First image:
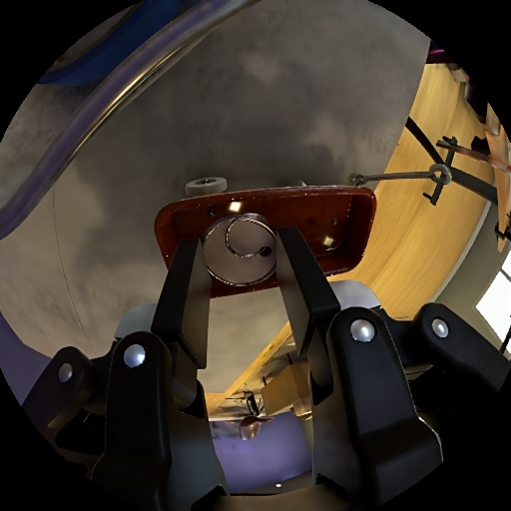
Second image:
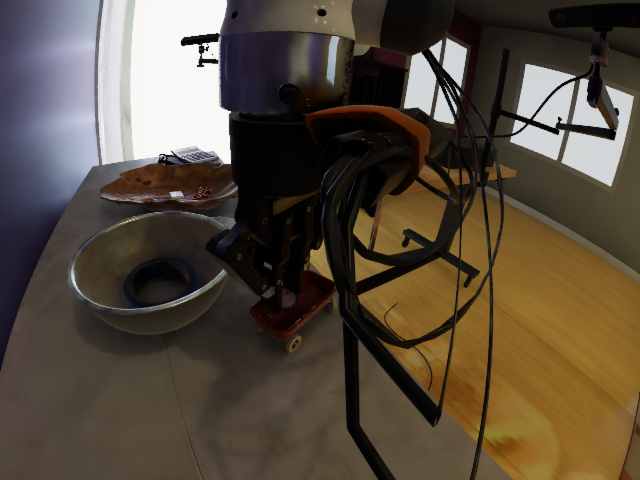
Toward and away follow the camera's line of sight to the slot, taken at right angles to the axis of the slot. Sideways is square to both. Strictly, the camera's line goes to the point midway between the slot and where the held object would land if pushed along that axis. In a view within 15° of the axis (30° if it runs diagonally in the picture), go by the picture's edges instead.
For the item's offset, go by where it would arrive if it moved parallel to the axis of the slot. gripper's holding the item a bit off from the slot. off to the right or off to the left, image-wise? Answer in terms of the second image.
to the left

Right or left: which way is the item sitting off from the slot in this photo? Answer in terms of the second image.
left

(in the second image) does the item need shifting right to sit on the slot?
yes

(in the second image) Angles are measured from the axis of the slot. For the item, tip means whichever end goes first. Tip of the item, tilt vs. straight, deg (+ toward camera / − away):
-4.2°

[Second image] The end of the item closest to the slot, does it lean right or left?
It leans right.

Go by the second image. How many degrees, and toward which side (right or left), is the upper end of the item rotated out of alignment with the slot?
3.8° to the left

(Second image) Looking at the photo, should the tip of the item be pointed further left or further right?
It should be pointed further left.

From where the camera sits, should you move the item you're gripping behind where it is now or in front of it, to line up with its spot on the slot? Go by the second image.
Behind

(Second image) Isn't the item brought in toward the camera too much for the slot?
Yes

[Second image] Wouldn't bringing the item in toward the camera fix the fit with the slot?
No
